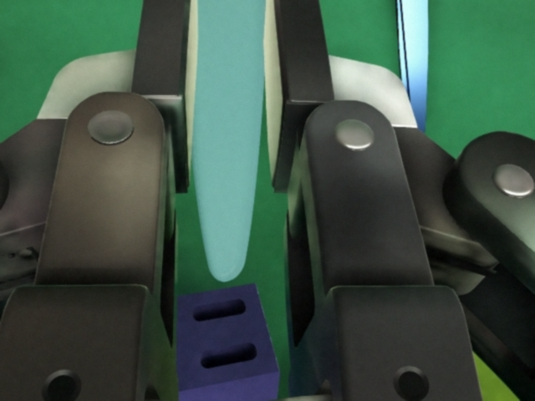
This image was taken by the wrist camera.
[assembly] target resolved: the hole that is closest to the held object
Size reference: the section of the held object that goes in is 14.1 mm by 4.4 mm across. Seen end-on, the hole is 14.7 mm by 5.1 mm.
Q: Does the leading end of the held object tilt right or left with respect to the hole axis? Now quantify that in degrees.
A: 1° left
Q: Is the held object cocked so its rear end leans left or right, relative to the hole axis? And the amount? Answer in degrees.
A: 1° right
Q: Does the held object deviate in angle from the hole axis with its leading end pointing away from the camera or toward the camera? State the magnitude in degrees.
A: 11° toward
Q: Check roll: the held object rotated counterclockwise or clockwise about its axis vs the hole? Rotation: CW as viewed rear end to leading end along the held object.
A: Counterclockwise
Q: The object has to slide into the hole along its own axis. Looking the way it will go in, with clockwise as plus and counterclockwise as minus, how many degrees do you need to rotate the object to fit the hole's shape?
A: +14°
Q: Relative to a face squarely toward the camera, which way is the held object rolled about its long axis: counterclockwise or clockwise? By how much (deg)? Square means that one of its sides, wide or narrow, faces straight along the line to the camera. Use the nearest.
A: 24° counterclockwise
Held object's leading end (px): [227, 279]
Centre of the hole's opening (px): [219, 310]
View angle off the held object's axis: 48°
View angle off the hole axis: 34°
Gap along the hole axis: 13.5 mm
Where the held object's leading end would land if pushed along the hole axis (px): [227, 309]
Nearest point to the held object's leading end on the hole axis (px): [218, 280]
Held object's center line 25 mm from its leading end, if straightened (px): [225, 211]
